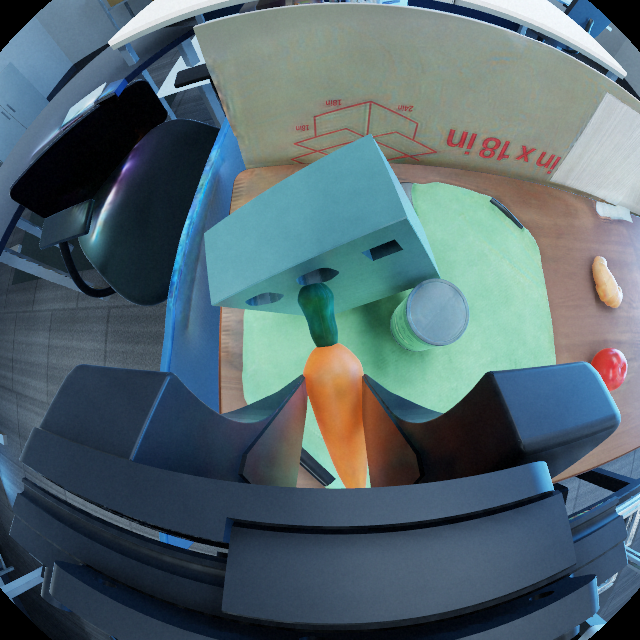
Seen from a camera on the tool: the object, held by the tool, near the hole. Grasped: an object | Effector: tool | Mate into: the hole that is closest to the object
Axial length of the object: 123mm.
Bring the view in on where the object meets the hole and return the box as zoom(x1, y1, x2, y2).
zoom(220, 230, 430, 440)
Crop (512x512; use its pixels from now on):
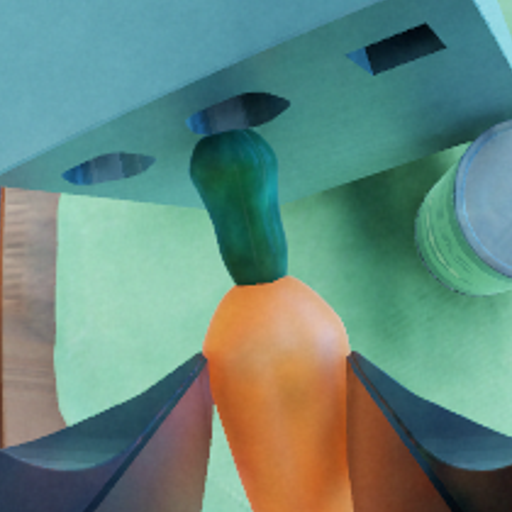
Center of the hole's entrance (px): (238, 114)
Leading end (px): (224, 131)
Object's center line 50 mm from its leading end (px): (282, 376)
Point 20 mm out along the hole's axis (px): (262, 214)
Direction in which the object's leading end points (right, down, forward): [-0.23, -0.97, -0.04]
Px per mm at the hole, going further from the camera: 1.7
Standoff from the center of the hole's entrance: 1.7 mm
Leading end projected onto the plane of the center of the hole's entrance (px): (222, 124)
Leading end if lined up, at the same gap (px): (240, 122)
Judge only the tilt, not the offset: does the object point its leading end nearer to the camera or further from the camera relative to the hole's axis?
Nearer
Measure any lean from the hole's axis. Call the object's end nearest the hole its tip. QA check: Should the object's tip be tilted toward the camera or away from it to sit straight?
The tip should be tilted 12° away from the camera.
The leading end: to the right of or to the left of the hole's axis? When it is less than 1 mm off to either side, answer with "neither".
Left
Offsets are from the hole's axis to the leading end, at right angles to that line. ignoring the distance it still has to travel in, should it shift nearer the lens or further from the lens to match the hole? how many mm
nearer the lens, 3.5 mm
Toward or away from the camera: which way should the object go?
Toward the camera
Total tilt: 12°
